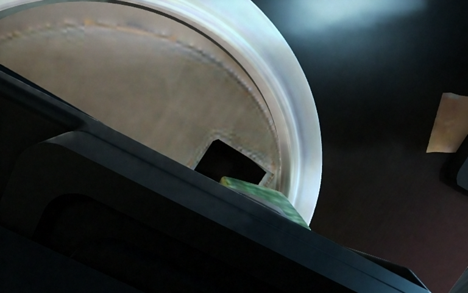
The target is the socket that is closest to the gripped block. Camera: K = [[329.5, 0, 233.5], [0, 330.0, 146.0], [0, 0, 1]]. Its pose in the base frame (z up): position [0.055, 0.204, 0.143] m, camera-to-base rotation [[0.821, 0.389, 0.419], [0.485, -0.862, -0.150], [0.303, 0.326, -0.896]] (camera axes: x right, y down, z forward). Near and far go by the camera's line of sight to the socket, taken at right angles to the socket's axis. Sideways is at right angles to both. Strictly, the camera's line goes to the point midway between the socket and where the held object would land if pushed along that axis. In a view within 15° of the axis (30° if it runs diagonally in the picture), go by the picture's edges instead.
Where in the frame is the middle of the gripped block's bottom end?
(239, 212)

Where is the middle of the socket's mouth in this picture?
(223, 190)

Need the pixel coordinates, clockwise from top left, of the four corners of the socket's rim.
(215, 136), (275, 173), (230, 237), (167, 208)

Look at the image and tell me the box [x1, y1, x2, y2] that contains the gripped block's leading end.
[195, 173, 282, 247]

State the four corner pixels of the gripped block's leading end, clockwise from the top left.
(221, 173), (282, 191), (255, 247), (195, 235)

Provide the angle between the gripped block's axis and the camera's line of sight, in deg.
36°

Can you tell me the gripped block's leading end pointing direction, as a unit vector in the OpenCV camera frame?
[-0.25, -0.35, 0.90]

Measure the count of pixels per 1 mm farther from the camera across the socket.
2.0

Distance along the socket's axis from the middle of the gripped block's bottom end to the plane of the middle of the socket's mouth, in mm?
8 mm

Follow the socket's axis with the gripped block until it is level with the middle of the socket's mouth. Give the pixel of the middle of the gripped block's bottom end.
(233, 203)

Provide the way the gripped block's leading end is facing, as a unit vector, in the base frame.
[0.04, 0.05, -1.00]

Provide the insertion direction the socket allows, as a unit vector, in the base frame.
[0.00, 0.00, -1.00]

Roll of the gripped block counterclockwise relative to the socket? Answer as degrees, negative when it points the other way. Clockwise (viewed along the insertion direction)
13

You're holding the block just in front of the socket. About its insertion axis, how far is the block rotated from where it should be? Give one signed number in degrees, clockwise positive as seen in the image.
-13°

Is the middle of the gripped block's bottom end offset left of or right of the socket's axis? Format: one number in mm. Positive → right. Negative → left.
1

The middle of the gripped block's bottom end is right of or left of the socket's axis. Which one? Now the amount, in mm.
Right, 1 mm

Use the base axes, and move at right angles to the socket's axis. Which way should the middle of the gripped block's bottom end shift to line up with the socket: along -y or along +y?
+y

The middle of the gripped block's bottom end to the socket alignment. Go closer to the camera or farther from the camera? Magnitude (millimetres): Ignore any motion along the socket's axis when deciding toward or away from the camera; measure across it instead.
Closer, 9 mm

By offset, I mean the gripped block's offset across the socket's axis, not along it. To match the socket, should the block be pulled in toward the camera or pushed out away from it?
Pulled in

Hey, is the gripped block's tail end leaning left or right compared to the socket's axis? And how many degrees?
Left, 3°

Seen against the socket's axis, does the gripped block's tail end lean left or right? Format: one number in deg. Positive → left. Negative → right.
3

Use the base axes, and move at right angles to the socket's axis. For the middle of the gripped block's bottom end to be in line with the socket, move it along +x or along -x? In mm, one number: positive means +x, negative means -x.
-8
